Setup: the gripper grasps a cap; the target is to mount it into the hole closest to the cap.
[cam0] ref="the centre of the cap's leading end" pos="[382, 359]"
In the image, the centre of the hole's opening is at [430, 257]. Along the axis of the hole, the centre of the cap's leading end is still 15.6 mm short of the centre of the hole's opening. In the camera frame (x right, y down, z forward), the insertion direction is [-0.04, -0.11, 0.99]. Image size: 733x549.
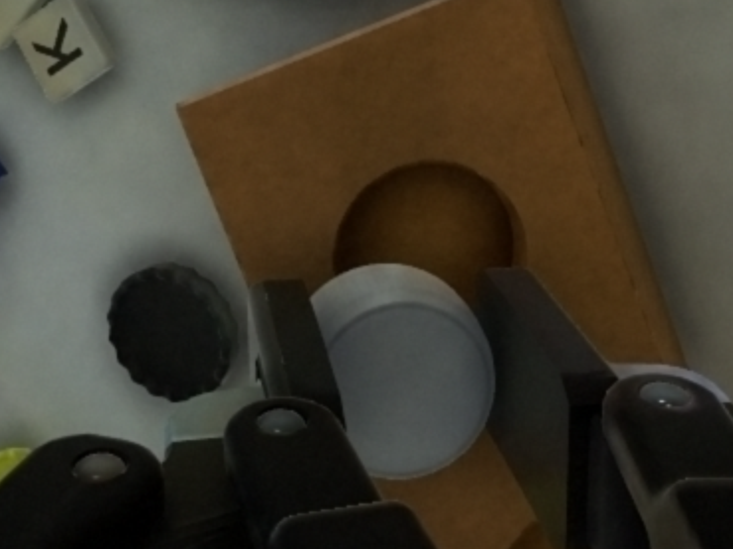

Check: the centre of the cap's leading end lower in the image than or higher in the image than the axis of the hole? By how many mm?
Lower, 12 mm
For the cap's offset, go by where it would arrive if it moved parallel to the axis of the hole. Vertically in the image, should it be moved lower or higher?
Higher
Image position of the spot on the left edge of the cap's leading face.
[284, 361]
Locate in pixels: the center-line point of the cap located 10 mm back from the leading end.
[397, 383]
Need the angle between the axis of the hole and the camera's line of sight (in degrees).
16 deg
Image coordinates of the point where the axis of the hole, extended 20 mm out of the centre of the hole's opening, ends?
[460, 285]
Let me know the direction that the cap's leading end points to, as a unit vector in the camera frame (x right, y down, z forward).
[-0.07, -0.16, 0.98]
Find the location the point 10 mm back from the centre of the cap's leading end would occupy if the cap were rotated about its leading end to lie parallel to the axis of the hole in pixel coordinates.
[395, 379]
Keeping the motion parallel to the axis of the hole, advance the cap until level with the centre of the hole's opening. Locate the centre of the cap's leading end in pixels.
[365, 332]
